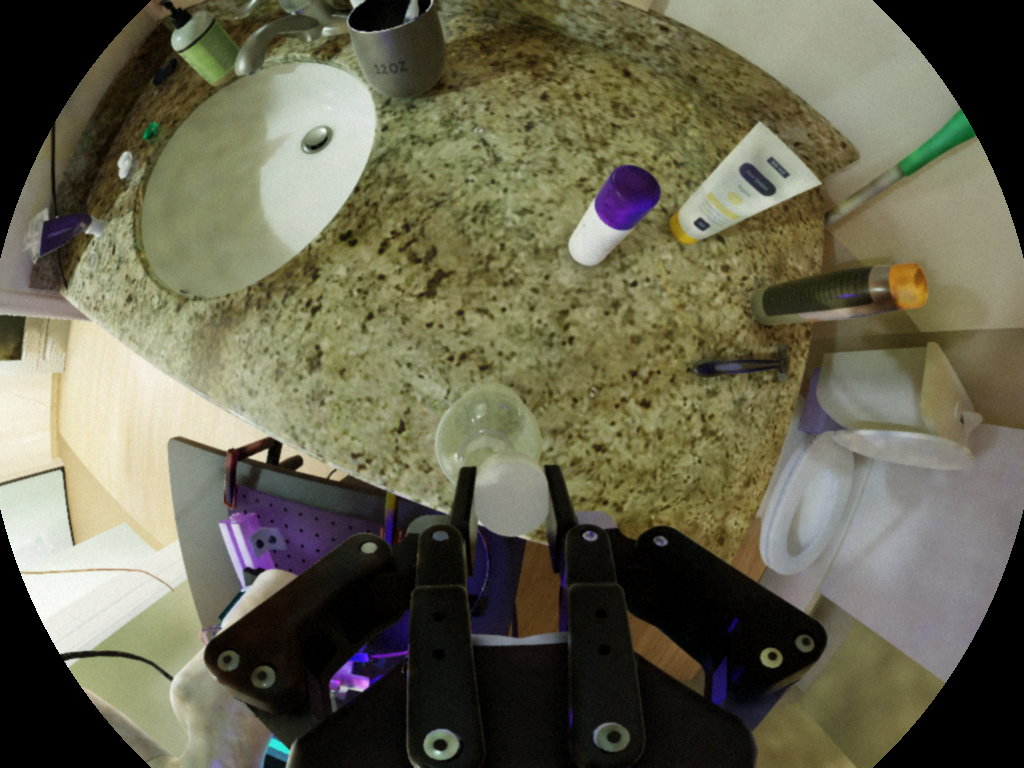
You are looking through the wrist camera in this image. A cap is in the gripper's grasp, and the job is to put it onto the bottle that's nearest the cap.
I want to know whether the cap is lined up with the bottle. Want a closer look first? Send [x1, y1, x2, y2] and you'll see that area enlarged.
[430, 380, 600, 550]
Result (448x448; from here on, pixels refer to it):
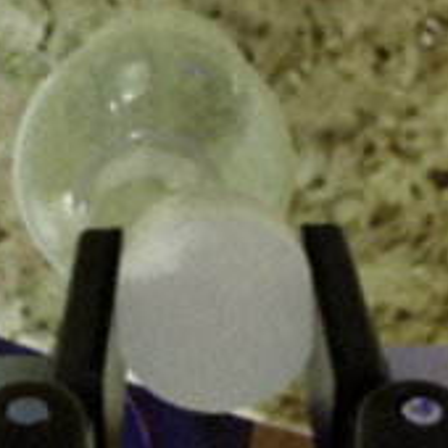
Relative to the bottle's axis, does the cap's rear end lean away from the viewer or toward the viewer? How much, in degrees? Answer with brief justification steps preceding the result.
If it were straight, the cap would be seen about 19° from end-on
It's seen about 17° from end-on
Its rear end leans 19 - 17 = 2° toward the viewer, so its leading end points away from the viewer
Answer: Toward, 2°
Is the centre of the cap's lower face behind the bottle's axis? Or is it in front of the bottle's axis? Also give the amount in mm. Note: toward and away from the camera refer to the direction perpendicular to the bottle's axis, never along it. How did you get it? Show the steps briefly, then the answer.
Leading end at [211, 279], bottle at [148, 230]
Gap along the axis ≈ 17.9 mm
Pushed straight on, it lands at [207, 244]
Its miss has a component of 13.8 px away from the viewer
Scale that way ≈ 5.81 px/mm
Offset = 13.8 / 5.81 = 2.4 mm
Answer: Behind, 2.4 mm
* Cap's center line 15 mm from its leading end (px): [215, 312]
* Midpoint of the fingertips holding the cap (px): [213, 284]
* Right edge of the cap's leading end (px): [306, 277]
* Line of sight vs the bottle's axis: 16°
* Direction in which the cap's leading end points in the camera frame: [-0.05, -0.02, 1.00]
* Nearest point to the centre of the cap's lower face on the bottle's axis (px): [145, 264]
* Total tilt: 2°
